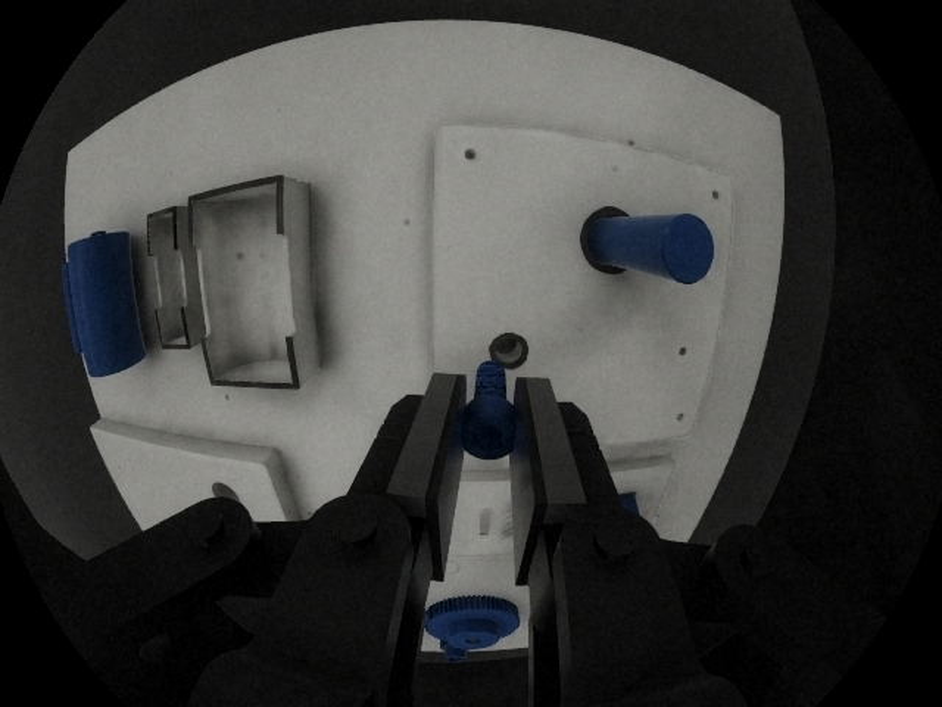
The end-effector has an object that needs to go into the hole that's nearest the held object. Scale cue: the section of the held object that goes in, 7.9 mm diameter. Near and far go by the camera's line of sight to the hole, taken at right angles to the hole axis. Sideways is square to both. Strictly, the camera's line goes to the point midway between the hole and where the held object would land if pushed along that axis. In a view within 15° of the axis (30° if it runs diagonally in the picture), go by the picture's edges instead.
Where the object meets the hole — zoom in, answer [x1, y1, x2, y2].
[410, 310, 560, 460]
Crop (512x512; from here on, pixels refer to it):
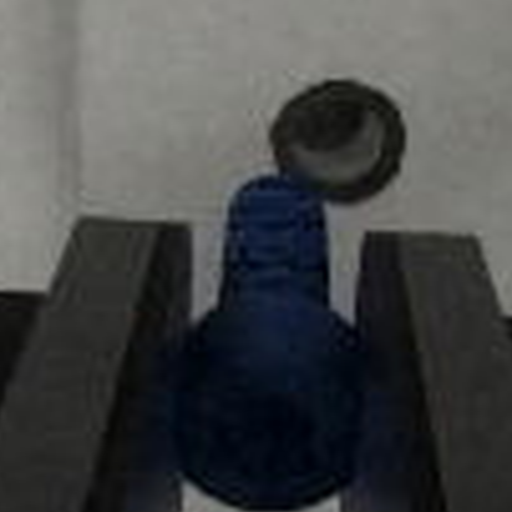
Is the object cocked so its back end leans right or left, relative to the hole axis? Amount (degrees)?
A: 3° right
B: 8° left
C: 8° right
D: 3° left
B
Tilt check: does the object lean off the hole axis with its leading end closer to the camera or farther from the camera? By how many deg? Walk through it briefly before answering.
If it were straight, the object would be seen about 24° from end-on
It's seen about 29° from end-on
Its back end leans 29 - 24 = 5° farther from the camera, so its leading end points closer to the camera
Final answer: 5° closer
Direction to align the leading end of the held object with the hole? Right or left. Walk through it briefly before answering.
Leading end at (277, 217), hole at (339, 143)
Gap along the axis ≈ 16.9 mm
Pushed straight in, it lands at (258, 148)
Its miss has a component of 77.6 px left
Scale that way ≈ 10.68 px/mm
Offset = 77.6 / 10.68 = 7.3 mm
Final answer: right
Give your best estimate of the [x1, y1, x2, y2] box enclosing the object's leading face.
[227, 173, 326, 259]
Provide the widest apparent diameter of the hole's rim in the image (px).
94
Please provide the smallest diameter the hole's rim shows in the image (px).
87
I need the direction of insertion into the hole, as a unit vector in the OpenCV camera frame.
[-0.05, -0.33, 0.94]
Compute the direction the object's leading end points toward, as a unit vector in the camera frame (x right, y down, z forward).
[0.07, -0.44, 0.90]
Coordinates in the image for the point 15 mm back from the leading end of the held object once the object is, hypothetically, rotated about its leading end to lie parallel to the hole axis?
(299, 301)
